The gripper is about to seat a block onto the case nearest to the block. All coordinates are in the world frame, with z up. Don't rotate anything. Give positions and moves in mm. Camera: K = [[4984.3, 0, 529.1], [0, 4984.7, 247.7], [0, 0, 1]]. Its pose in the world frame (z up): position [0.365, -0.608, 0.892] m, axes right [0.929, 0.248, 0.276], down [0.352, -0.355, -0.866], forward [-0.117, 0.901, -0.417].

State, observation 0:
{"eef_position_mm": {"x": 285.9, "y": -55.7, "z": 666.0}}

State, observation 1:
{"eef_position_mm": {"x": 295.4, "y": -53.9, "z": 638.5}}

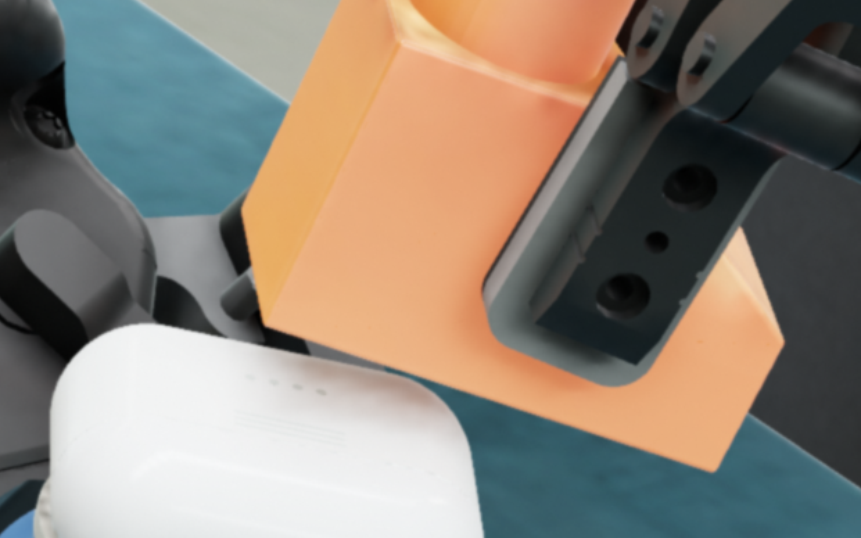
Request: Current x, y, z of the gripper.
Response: {"x": 295.4, "y": -53.9, "z": 638.5}
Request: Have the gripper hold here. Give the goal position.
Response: {"x": 295.4, "y": -53.9, "z": 638.5}
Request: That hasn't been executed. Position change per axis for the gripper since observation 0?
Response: {"x": 9.5, "y": 1.8, "z": -27.5}
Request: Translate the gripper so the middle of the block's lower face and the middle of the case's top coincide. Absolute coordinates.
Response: {"x": 278.7, "y": -74.7, "z": 631.3}
